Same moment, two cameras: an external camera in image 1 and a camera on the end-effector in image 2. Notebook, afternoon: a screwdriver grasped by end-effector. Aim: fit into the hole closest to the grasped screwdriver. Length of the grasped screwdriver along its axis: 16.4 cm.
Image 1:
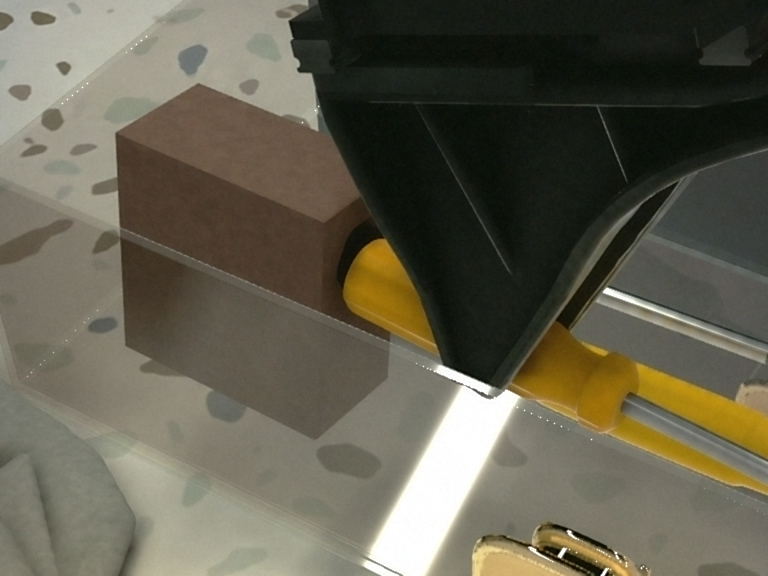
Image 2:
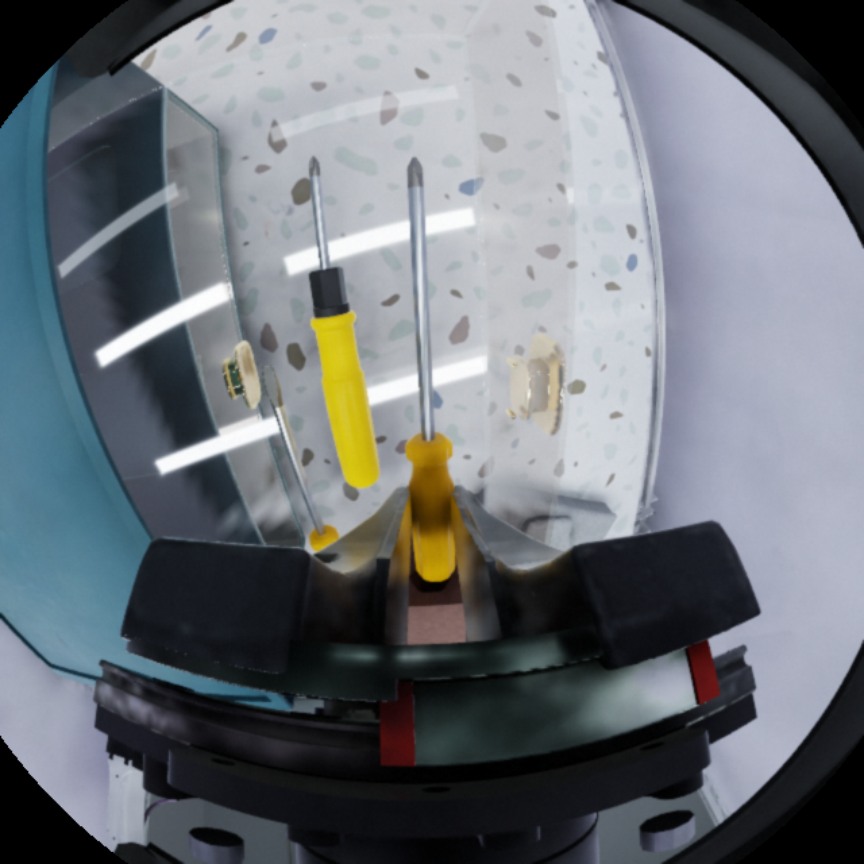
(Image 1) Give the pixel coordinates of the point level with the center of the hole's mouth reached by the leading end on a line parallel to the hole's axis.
(354, 268)
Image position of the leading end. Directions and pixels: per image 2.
(435, 570)
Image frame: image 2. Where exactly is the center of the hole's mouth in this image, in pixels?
(430, 577)
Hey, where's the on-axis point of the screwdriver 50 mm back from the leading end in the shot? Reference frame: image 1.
(552, 365)
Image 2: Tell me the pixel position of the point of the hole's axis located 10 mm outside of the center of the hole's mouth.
(429, 563)
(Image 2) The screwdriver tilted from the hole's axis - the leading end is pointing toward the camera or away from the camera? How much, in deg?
Toward, 3°
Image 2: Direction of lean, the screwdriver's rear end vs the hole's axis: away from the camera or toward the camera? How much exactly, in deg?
Away, 3°
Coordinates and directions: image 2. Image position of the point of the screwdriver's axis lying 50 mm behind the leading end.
(430, 480)
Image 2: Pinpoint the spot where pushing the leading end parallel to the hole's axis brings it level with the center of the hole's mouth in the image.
(435, 572)
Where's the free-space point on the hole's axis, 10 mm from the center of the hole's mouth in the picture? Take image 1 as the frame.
(397, 270)
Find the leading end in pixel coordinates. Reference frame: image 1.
(361, 272)
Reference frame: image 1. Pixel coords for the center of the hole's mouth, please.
(361, 254)
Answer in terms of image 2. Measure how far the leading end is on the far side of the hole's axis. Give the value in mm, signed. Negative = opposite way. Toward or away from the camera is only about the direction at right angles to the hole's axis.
2.4
